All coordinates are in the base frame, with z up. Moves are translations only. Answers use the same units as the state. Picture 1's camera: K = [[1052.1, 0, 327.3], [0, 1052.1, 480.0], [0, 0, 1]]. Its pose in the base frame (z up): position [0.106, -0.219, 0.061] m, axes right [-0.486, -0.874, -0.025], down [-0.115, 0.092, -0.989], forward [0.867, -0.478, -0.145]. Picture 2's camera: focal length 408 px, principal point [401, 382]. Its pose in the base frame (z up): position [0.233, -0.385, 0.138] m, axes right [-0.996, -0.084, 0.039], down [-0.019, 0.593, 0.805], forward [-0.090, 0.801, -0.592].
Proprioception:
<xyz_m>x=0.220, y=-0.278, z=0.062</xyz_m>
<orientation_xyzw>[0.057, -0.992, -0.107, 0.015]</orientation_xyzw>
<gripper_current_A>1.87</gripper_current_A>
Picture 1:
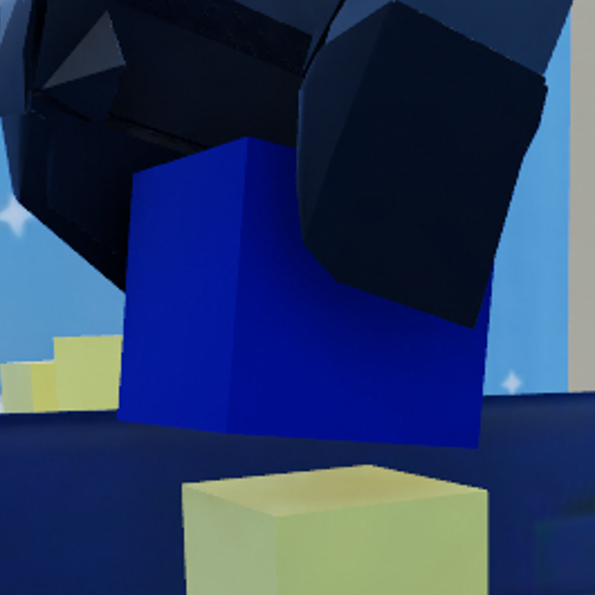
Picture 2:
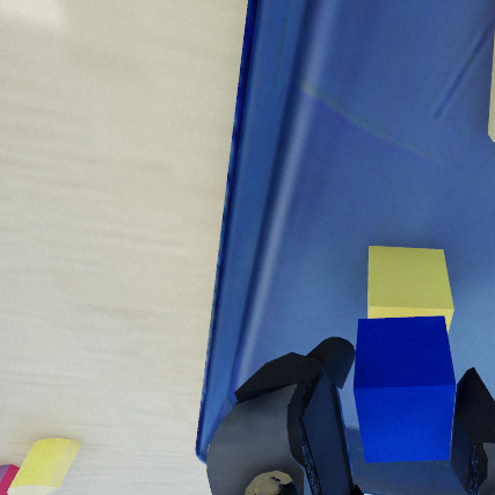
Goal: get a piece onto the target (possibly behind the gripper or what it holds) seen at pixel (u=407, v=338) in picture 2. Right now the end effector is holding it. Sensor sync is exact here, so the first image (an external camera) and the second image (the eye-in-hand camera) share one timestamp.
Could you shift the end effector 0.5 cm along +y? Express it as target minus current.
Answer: x=0.000, y=0.005, z=0.000

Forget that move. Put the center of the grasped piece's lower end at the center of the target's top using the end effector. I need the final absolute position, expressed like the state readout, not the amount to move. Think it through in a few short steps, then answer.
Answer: Now at x=0.220, y=-0.278, z=0.062
Move by x=-0.002, y=-0.003, z=-0.007
x: 0.220 - 0.002 = 0.218
y: -0.278 - 0.003 = -0.281
z: 0.062 - 0.007 = 0.055
=> x=0.218, y=-0.281, z=0.055

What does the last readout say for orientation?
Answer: [0.057, -0.992, -0.107, 0.015]
